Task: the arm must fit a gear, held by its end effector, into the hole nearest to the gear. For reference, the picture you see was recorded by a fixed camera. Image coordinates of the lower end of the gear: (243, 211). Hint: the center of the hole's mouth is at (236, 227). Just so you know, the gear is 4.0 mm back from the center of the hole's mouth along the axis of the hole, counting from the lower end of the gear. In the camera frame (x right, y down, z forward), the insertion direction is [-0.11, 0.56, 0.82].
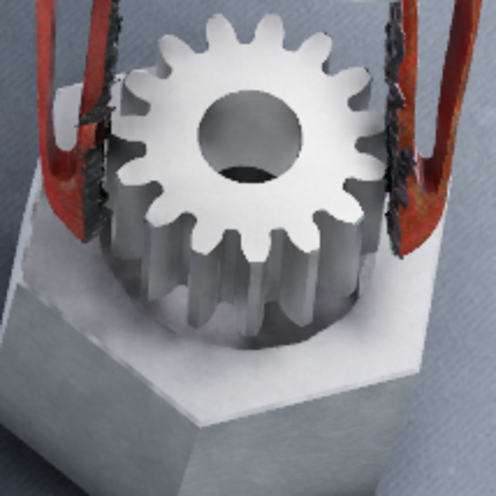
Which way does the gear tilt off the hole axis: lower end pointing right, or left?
right

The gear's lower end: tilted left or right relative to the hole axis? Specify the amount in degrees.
right, 5 degrees

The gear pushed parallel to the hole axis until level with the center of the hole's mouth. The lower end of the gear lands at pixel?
(239, 225)

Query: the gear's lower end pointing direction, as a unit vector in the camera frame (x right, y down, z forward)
[0.02, 0.48, 0.88]

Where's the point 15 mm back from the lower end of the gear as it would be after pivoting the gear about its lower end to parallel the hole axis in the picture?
(259, 159)

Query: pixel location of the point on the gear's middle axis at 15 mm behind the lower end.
(247, 167)

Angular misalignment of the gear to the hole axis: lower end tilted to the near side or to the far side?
far side

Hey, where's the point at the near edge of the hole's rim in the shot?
(200, 343)

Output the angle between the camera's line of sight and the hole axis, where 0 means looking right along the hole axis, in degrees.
33 degrees

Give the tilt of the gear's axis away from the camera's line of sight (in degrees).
26 degrees

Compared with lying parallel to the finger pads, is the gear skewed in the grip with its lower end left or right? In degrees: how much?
0 degrees

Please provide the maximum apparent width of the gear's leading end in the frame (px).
277 px

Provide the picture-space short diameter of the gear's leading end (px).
248 px
